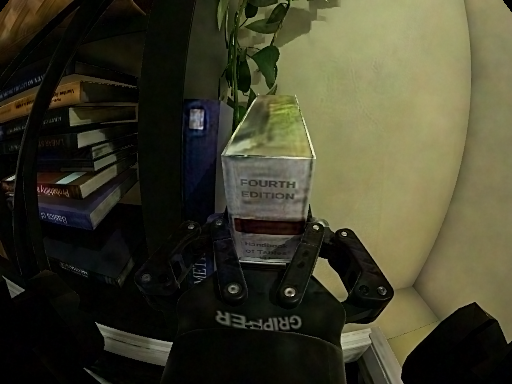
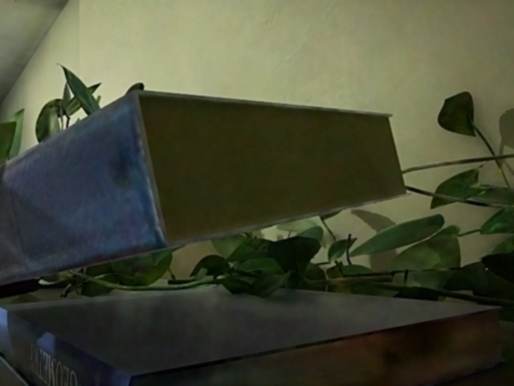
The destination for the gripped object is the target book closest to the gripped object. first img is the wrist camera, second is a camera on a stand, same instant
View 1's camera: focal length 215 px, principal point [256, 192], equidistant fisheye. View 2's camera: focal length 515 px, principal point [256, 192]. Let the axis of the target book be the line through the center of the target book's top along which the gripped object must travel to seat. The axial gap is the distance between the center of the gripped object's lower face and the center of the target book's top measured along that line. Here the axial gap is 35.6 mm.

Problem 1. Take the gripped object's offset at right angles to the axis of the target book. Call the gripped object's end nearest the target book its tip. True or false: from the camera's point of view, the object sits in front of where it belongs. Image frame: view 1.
True
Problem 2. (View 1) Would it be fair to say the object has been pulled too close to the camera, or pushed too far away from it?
pulled
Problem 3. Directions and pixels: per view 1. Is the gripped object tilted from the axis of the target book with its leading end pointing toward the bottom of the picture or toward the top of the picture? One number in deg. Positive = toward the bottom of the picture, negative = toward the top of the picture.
0
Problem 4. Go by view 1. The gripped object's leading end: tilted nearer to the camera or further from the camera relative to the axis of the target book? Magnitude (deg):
Further, 11°
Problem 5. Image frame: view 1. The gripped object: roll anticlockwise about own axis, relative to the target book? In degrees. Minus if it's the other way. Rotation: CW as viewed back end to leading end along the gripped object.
16
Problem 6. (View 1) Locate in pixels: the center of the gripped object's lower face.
[251, 206]
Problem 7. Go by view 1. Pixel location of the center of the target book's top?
[223, 205]
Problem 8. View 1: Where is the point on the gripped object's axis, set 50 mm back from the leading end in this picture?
[292, 208]
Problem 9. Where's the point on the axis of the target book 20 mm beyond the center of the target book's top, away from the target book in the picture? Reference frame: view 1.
[238, 206]
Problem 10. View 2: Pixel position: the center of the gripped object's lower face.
[167, 248]
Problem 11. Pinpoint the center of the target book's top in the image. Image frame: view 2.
[214, 306]
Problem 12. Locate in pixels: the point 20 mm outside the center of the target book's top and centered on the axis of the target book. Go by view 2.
[213, 273]
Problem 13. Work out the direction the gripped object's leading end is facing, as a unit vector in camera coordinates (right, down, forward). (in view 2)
[0.22, 0.97, -0.07]
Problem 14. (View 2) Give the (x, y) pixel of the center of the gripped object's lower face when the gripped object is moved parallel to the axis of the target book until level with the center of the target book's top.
[168, 308]
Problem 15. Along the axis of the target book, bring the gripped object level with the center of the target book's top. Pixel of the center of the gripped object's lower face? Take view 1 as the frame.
[221, 204]
